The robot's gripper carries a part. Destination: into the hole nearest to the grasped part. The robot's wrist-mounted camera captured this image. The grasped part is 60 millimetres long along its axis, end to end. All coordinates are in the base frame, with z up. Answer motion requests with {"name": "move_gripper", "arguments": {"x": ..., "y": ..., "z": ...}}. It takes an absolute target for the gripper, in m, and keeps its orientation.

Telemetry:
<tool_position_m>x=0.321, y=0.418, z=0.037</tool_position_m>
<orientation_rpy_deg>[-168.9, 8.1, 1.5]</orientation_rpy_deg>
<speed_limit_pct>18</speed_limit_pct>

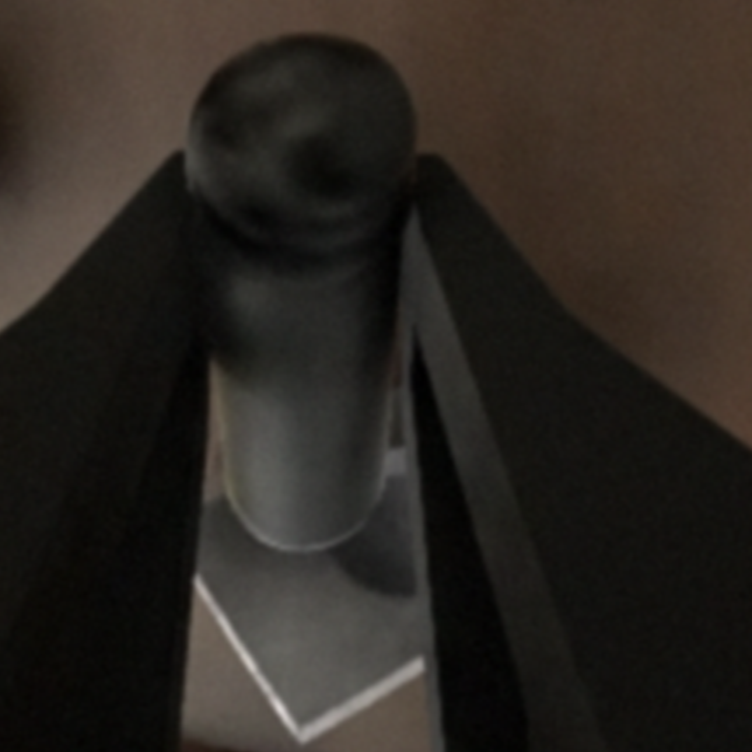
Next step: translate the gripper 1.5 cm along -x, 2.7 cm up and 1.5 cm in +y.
{"name": "move_gripper", "arguments": {"x": 0.306, "y": 0.433, "z": 0.064}}
